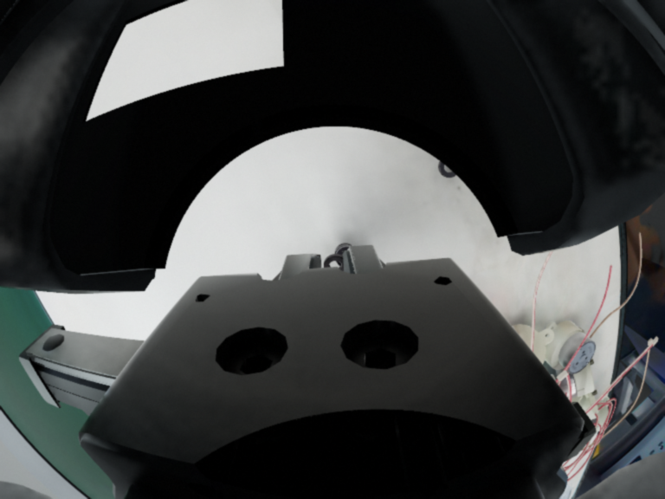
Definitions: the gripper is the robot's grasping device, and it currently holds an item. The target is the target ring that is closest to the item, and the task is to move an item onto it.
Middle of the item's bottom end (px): (335, 263)
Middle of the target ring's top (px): (347, 257)
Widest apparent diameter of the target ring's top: 23 px
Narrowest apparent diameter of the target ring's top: 22 px
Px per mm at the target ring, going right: 2.4
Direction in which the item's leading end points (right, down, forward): [-0.02, -0.52, 0.85]
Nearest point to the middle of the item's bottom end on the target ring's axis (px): (347, 260)
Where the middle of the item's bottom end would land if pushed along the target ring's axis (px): (335, 260)

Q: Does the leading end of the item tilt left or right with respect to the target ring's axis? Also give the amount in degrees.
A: Unclear from this view: probably between 4 degrees left and 29 degrees right. I'd look again from closer, or from another side.

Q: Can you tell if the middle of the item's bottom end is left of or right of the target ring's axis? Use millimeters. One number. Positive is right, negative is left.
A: -4.9

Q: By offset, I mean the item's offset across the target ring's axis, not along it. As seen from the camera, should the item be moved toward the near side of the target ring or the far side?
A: near

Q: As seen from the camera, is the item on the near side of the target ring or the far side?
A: far

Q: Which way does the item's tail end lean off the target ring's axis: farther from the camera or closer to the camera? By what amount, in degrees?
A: Hard to tell from this view: somewhere between 3 degrees farther and 36 degrees farther. I'd look again from closer, or from another side.
